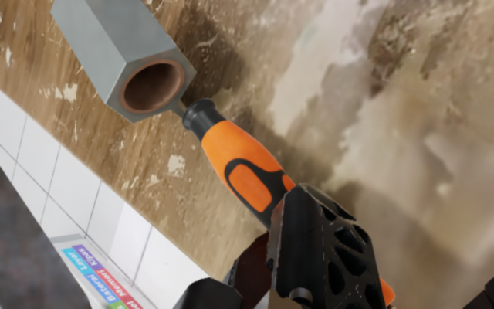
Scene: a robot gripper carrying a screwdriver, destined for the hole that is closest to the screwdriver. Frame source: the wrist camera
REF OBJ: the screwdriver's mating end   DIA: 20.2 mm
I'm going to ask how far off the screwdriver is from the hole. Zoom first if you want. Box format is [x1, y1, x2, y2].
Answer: [60, 0, 320, 260]
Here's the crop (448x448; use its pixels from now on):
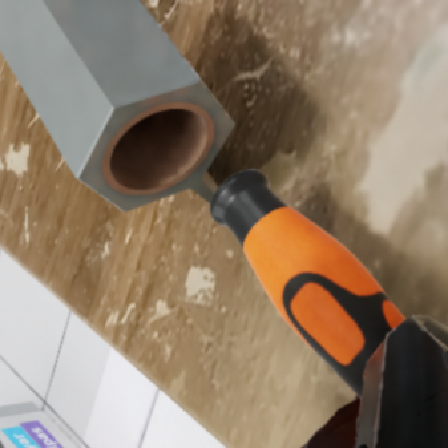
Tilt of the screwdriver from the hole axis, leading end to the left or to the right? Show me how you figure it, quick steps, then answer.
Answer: Leading end at [234, 191]
50 mm back along its center line: [372, 347]
If it were straight, that would be at [354, 359]
The difference has a component of 21.7 px to the right
At about 4.89 px/mm, that's 21.7 / 4.89 = 4.4 mm
Its rear end leans asin(4.4 / 50) = 5° that way, so its leading end points to the left
Answer: Left
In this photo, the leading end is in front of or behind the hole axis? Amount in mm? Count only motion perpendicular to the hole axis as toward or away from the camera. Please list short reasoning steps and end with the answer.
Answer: Leading end at [234, 191], hole at [160, 150]
Gap along the axis ≈ 7.1 mm
Pushed straight in, it lands at [219, 170]
Its miss has a component of 49.6 px away from the viewer
Scale that way ≈ 2.74 px/mm
Offset = 49.6 / 2.74 = 18.1 mm
Answer: 18.1 mm behind
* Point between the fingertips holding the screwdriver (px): [405, 362]
